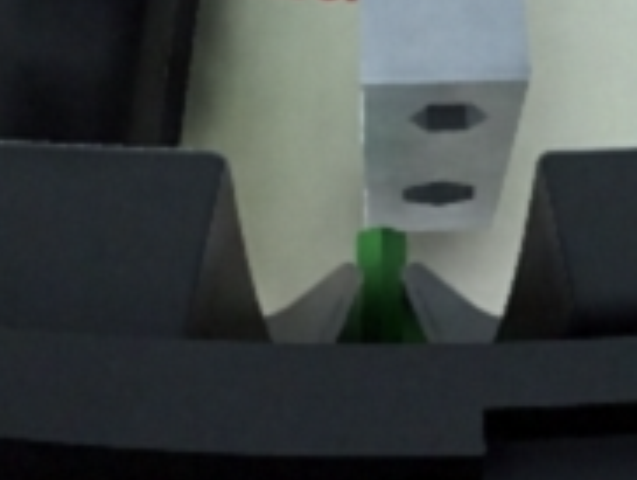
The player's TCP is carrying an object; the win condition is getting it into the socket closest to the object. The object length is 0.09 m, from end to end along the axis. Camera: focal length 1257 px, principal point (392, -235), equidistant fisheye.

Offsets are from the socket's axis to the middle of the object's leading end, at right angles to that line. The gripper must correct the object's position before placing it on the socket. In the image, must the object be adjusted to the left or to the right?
To the right

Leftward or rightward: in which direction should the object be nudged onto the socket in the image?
Rightward

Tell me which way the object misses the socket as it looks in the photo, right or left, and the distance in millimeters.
Left, 8.2 millimeters

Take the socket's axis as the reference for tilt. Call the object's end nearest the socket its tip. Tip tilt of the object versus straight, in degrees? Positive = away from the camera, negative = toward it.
+13°

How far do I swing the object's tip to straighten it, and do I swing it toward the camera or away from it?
13°, toward the camera
